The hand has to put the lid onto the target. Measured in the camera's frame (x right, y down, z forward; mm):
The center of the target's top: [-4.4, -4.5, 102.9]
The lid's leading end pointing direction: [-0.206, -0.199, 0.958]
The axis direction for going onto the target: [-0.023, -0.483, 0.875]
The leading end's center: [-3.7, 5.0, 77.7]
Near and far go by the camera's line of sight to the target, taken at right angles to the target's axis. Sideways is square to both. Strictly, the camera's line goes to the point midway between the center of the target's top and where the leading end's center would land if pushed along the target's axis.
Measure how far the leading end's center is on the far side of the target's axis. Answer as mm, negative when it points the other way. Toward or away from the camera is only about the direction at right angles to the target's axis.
-3.8
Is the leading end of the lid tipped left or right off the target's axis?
Left
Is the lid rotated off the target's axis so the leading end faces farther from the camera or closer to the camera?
Farther
